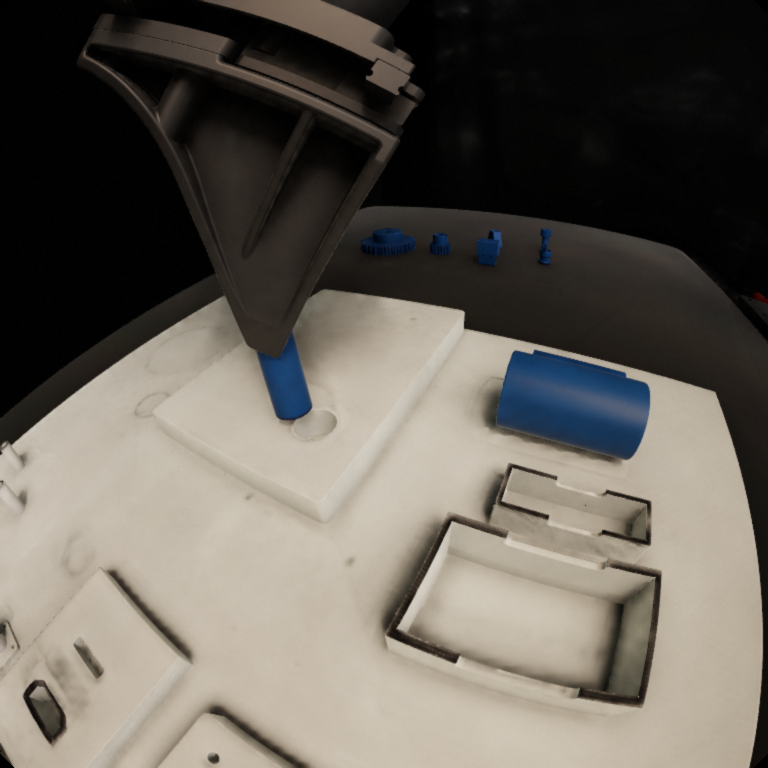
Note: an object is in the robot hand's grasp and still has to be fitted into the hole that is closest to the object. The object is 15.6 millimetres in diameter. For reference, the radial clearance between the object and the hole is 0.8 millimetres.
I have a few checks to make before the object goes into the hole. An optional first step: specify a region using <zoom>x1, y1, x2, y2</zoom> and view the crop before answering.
<zoom>240, 340, 370, 470</zoom>
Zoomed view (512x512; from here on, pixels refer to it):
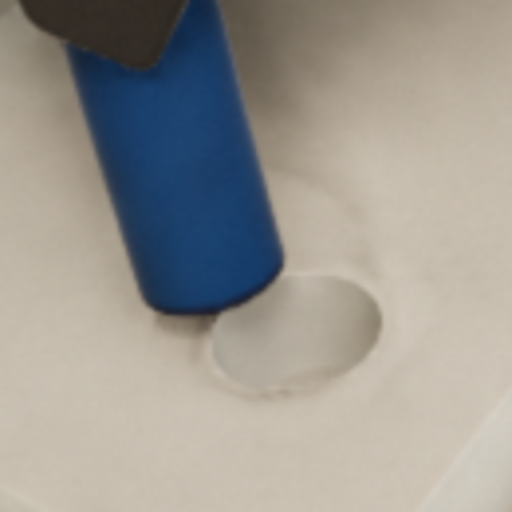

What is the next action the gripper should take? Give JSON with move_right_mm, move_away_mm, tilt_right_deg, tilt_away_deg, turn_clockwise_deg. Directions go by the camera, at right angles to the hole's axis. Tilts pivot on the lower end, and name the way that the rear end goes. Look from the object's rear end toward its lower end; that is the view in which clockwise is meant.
{"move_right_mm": 6.8, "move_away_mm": -8.2, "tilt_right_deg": 2, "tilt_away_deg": -9, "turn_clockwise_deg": 0}

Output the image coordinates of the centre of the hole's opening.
(295, 329)

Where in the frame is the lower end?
(213, 276)

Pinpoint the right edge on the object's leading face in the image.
(285, 256)

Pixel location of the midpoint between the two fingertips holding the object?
(96, 11)

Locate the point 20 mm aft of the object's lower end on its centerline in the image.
(162, 102)

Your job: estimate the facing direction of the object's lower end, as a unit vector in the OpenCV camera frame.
[0.13, 0.87, 0.48]

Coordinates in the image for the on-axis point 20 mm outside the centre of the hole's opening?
(257, 166)

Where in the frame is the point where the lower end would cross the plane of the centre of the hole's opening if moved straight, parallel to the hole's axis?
(218, 295)

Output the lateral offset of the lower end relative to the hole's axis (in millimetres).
11 mm
